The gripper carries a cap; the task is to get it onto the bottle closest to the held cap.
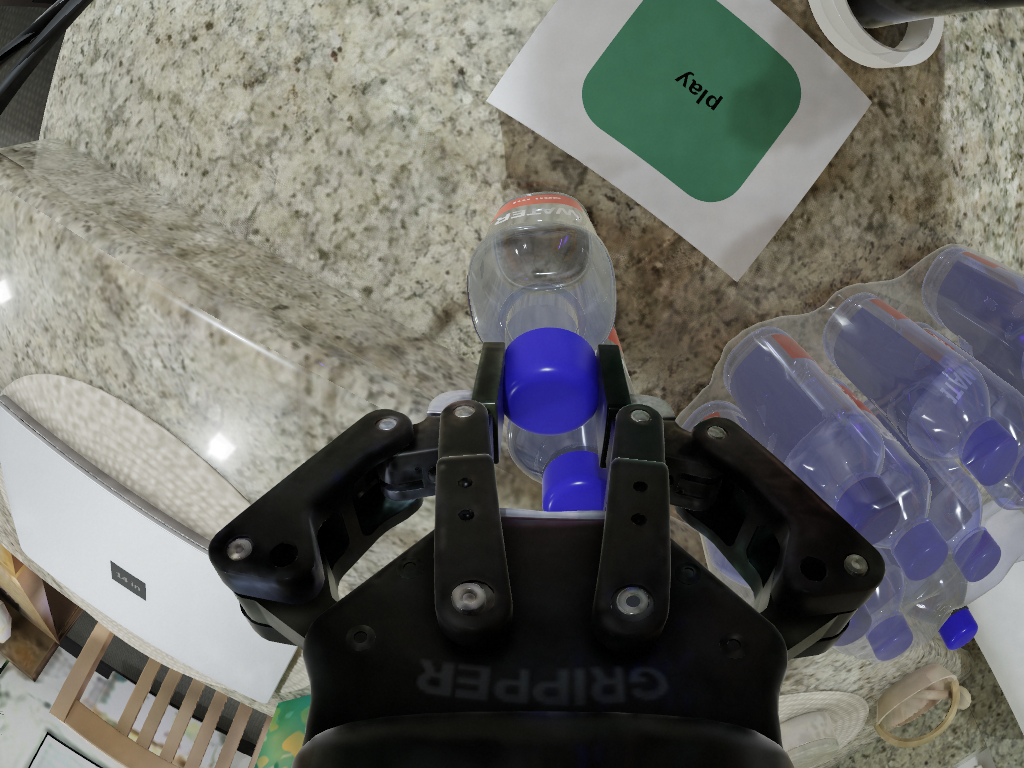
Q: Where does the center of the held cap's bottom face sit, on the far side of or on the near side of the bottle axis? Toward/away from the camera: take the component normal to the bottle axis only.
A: far side

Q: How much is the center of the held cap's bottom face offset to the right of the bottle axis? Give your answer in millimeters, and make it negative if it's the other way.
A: 3

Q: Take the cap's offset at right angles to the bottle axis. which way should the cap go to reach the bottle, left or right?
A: left

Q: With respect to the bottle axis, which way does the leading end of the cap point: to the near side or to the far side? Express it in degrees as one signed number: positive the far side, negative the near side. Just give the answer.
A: -15.5

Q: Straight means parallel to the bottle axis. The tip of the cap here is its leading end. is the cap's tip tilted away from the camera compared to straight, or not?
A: no
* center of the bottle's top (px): (541, 340)
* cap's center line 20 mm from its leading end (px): (549, 408)
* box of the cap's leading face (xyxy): [502, 326, 596, 397]
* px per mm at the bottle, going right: 3.0
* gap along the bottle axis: 7 mm
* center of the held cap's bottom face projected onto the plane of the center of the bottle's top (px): (549, 356)
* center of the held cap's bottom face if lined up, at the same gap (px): (541, 348)
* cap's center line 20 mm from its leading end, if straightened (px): (550, 393)
